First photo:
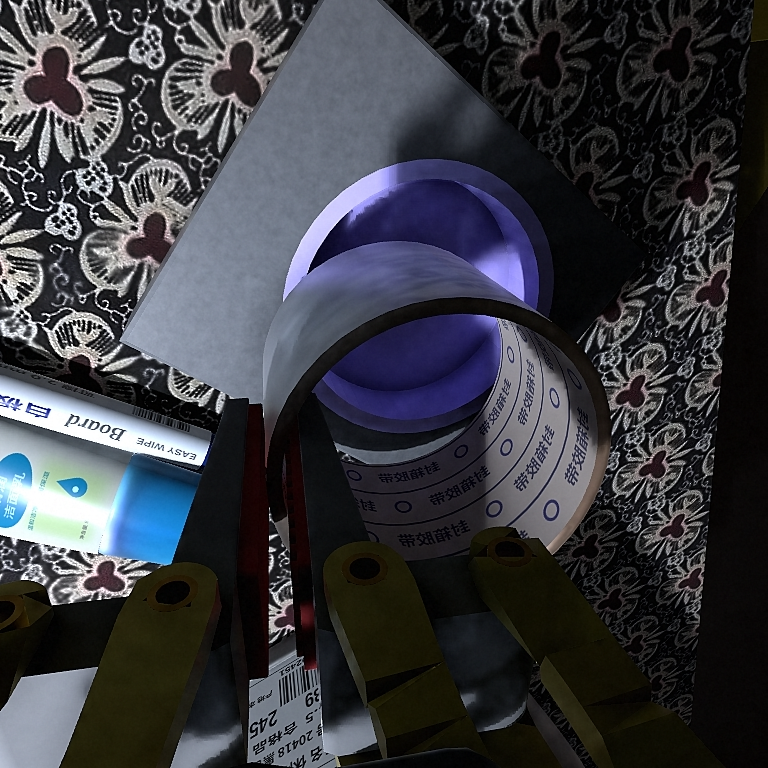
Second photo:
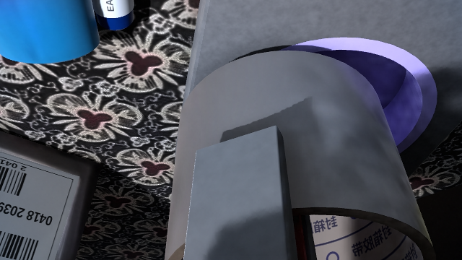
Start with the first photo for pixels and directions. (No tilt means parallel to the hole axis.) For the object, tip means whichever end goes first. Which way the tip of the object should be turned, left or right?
It should be turned to the left.

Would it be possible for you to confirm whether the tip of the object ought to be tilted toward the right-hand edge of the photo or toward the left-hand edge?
It ought to be tilted toward the left-hand edge.

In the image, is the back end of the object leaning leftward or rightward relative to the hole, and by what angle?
Leftward, 4°

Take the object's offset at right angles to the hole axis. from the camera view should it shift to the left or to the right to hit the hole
to the right

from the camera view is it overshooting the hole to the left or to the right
to the left

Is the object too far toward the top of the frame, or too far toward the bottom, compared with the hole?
Too far toward the bottom

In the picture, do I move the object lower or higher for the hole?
Move it higher in the picture.

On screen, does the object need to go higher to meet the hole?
Yes
